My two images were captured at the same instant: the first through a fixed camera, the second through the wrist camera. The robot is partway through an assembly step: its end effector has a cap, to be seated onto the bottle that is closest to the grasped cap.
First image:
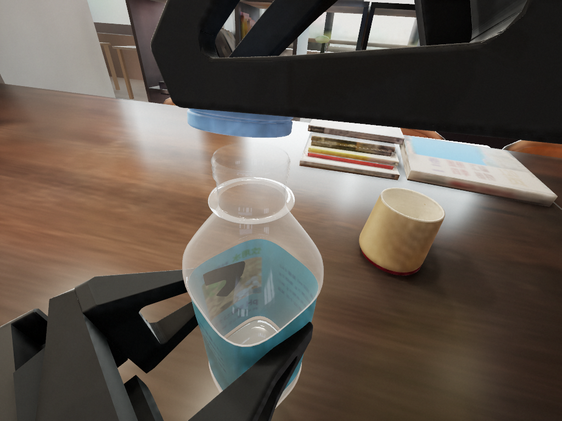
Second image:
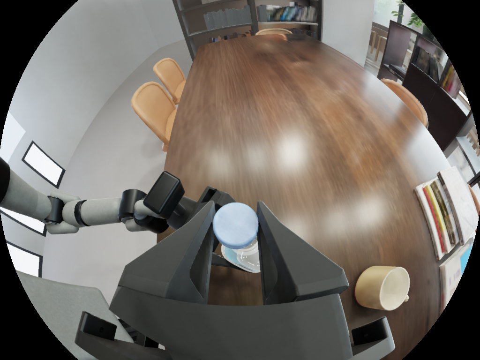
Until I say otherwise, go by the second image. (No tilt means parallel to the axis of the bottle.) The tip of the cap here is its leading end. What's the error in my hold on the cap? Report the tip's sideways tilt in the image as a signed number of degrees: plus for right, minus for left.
-9°

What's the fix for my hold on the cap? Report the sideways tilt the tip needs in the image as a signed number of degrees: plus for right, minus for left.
9°

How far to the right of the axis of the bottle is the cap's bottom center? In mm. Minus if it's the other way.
-4.1

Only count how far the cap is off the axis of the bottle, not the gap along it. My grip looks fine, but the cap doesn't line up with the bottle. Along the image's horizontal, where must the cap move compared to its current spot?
To the right of it.

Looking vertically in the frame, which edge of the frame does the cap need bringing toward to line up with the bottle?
The bottom edge

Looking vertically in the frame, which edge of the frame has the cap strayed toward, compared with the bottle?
The top edge
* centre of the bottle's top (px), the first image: (251,156)
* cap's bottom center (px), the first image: (241,127)
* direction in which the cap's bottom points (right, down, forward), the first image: [-0.11, 0.89, 0.43]
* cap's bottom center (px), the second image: (235,228)
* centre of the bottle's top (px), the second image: (243,233)
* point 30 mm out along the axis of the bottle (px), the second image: (237,223)
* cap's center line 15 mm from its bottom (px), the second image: (235,223)
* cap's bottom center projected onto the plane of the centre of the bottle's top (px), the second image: (238,231)
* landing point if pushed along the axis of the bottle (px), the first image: (242,159)
